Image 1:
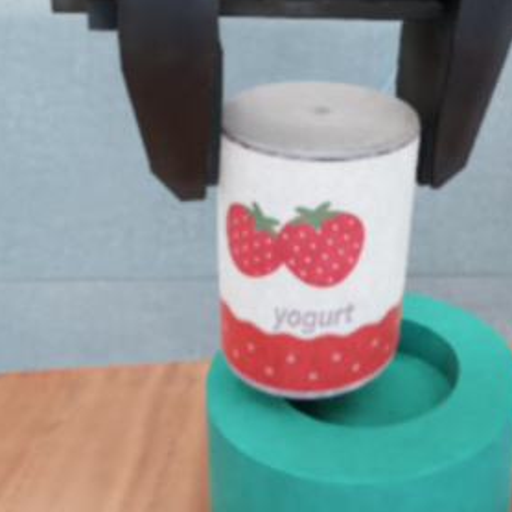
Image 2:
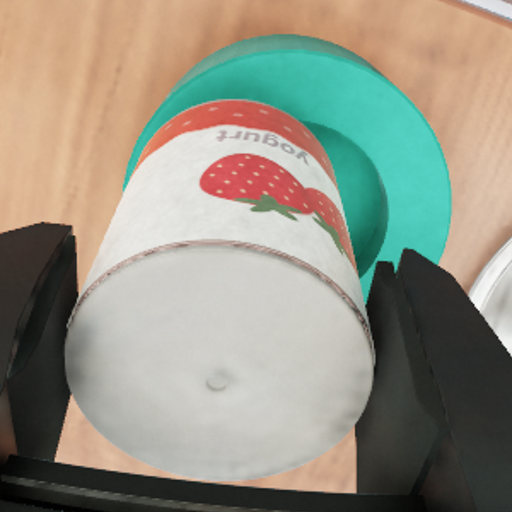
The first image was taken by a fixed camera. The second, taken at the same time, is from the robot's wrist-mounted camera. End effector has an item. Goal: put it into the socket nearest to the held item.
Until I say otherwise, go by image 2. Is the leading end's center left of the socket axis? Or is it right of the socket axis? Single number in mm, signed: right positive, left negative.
-12
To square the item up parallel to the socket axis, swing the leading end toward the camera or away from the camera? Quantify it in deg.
away, 7°
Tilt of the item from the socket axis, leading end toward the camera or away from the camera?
toward
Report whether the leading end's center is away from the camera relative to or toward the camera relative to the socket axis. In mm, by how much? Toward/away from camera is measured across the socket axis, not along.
toward, 8 mm
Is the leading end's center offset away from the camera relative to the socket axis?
no
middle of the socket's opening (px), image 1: (367, 363)
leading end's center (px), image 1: (311, 336)
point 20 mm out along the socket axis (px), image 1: (369, 291)
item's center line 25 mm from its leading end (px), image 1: (315, 250)
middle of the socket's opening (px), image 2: (288, 219)
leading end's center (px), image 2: (234, 193)
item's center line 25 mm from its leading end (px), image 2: (229, 253)
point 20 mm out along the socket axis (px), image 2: (291, 256)
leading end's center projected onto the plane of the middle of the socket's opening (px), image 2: (235, 185)
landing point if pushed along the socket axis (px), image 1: (311, 356)
